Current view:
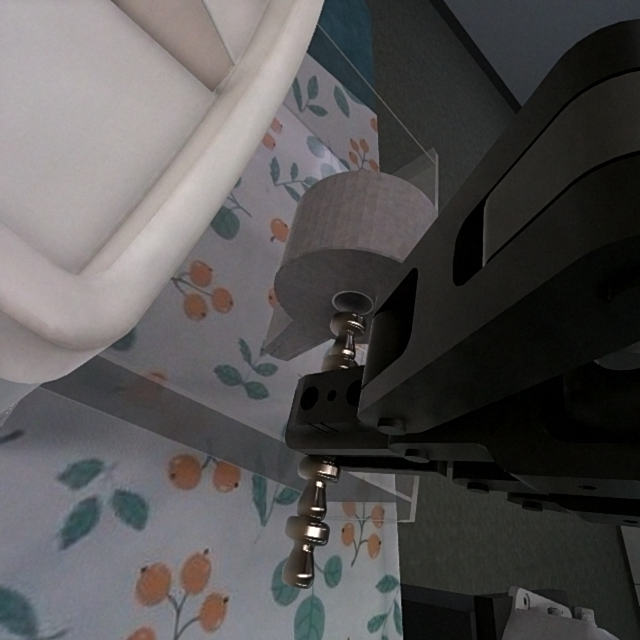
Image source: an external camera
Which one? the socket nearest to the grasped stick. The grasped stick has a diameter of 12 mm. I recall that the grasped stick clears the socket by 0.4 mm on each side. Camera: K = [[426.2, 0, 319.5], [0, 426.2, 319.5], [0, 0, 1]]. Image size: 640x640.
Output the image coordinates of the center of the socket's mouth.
[352, 303]
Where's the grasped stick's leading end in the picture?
[349, 318]
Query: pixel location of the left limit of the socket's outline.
[334, 300]
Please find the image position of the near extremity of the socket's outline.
[354, 292]
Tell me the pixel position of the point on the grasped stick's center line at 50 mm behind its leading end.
[319, 470]
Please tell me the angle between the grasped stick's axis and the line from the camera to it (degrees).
62°
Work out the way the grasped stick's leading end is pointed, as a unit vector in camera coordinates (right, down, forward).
[0.21, -0.86, 0.46]
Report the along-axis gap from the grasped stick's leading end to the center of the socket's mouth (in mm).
3.2 mm
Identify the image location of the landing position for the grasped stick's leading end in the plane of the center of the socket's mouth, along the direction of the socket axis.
[351, 310]
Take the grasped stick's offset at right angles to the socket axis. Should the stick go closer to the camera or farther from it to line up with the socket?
Closer
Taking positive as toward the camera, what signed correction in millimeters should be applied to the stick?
+4.2 mm
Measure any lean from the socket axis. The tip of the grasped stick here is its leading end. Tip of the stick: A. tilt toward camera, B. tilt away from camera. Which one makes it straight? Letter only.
B
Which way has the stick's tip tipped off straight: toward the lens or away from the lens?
Toward the lens, by 4°.
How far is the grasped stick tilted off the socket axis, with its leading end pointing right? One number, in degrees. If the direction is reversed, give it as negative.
1
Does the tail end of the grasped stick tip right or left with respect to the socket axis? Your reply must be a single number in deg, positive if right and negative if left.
-1
